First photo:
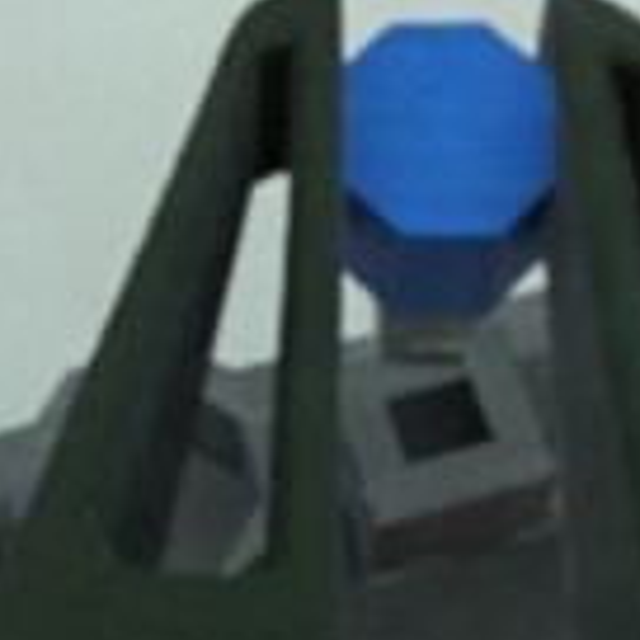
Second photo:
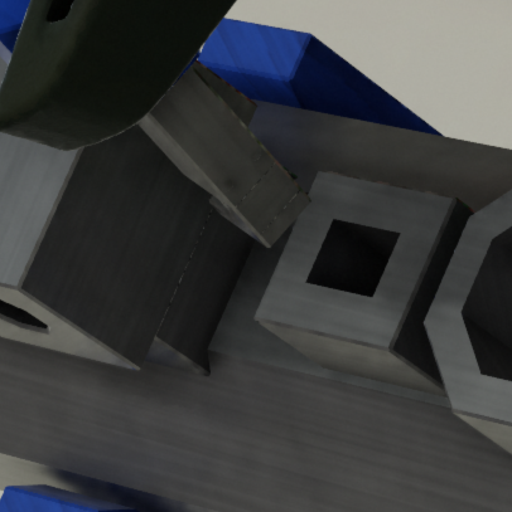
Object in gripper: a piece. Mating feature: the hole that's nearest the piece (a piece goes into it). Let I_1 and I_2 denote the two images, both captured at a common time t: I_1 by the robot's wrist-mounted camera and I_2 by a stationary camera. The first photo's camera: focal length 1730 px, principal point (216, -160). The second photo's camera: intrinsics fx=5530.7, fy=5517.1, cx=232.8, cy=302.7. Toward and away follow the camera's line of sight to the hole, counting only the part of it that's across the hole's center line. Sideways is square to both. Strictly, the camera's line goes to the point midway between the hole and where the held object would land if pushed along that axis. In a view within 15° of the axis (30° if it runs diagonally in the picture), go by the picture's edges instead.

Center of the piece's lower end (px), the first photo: (419, 331)
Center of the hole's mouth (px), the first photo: (438, 419)
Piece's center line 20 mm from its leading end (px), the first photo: (430, 246)
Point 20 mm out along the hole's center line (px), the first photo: (454, 317)
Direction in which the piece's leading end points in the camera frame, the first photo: [0.06, 0.56, 0.82]
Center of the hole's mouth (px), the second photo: (352, 258)
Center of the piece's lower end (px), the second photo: (266, 208)
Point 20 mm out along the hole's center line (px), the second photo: (227, 166)
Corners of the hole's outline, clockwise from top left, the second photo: (333, 218), (401, 232), (372, 298), (305, 282)
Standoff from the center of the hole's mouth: 15.4 mm
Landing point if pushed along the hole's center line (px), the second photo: (363, 277)
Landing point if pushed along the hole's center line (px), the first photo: (410, 409)
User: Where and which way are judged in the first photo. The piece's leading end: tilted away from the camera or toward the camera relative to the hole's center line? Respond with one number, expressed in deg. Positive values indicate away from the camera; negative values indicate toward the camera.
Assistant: 9
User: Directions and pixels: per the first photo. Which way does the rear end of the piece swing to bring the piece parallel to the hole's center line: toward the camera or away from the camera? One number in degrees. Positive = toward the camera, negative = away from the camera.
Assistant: -9
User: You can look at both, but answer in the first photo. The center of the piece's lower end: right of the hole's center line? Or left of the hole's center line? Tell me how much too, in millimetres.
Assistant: Left, 2.7 mm
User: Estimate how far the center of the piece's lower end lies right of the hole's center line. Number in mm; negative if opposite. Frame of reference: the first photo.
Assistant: -2.7
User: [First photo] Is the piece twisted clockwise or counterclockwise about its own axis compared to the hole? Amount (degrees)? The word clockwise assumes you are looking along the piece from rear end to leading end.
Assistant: Clockwise, 17 degrees
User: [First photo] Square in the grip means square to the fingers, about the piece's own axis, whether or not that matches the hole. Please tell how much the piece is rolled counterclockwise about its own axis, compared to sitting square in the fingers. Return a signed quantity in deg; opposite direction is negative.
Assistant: 3
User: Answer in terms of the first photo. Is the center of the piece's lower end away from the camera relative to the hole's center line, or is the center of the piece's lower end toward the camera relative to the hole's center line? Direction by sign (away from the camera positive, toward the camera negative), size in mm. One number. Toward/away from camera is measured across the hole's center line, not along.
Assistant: 0.5
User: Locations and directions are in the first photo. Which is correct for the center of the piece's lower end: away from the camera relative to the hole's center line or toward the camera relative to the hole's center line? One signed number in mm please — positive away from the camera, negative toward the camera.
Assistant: 0.5
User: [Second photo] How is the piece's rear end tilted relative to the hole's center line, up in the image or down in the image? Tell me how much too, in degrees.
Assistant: Up, 9 degrees
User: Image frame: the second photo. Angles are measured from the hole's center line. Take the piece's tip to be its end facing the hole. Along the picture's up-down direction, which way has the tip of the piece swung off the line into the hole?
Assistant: Downward
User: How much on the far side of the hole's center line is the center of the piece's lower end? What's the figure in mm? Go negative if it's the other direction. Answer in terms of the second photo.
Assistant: -2.6
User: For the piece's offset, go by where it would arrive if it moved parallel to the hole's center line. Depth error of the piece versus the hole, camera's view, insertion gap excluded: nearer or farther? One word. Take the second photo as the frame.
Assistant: nearer
